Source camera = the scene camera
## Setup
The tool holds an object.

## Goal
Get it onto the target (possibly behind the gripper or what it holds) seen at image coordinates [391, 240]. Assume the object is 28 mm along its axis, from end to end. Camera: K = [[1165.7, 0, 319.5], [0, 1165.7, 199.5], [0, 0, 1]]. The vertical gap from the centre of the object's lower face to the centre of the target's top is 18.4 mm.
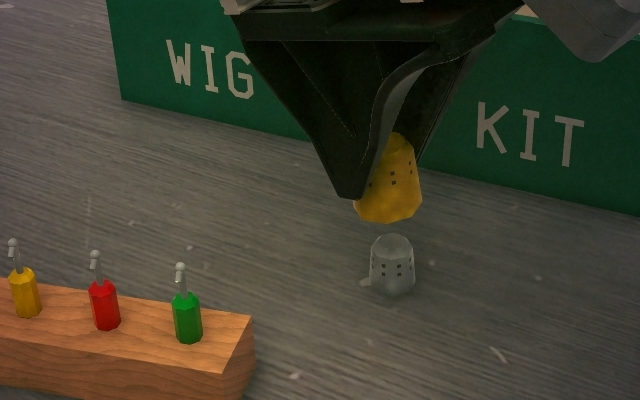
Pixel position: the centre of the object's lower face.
[387, 204]
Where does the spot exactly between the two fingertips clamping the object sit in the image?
[393, 181]
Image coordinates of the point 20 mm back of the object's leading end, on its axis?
[382, 161]
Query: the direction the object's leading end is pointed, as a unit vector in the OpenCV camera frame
[0.14, 0.83, 0.54]
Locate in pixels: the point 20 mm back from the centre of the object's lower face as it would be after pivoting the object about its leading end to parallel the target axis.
[387, 161]
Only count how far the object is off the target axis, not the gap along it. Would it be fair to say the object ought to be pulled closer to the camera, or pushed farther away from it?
pushed
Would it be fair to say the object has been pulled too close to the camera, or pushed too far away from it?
pulled
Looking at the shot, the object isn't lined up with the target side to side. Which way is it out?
Left
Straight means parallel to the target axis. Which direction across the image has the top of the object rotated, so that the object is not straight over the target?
Left
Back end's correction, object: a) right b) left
a
